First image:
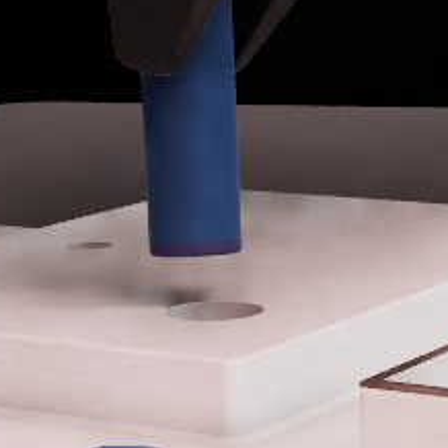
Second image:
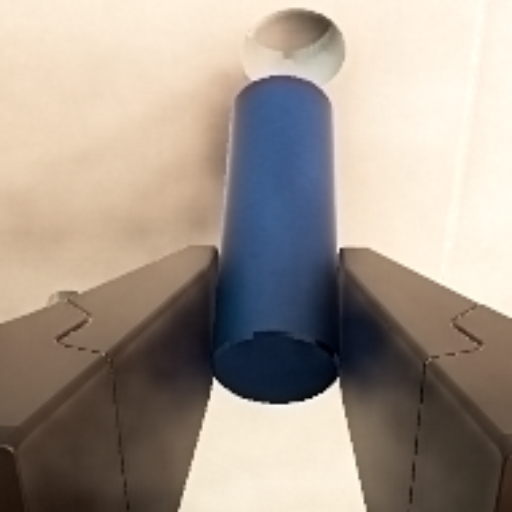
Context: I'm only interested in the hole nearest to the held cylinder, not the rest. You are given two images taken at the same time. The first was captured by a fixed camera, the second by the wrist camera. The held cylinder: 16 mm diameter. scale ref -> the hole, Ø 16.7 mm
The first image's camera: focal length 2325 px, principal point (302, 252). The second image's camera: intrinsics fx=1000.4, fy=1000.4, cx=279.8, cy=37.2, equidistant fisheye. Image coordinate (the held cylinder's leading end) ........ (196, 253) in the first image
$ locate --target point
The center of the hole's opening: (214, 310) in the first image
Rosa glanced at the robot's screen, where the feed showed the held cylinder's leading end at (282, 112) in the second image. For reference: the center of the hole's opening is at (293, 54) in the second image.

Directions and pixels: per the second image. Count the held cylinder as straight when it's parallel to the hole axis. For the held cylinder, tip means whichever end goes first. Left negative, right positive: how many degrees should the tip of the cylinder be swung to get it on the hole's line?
-5°
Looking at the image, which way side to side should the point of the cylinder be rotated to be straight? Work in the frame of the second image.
Left
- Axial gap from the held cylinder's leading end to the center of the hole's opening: 9 mm
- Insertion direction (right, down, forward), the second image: [-0.07, -0.53, 0.84]
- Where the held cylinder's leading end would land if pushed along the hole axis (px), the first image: (197, 305)
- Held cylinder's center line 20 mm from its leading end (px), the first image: (190, 137)
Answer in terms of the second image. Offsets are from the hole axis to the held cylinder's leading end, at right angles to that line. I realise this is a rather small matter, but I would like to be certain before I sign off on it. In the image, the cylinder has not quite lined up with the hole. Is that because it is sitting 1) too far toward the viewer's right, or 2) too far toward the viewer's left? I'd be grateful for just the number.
2
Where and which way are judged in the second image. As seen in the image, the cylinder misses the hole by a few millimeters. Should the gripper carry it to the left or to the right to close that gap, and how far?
To the right, 3 mm
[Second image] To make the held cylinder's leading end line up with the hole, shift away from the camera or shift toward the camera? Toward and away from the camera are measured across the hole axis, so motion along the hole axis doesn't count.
Toward
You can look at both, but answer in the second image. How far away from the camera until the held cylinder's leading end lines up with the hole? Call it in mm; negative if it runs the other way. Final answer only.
-5
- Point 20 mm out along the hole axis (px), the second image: (304, 128)
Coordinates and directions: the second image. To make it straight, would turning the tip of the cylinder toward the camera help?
No
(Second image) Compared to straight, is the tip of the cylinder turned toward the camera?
Yes
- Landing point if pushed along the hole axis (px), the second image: (278, 80)
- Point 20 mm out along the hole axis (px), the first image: (210, 194)
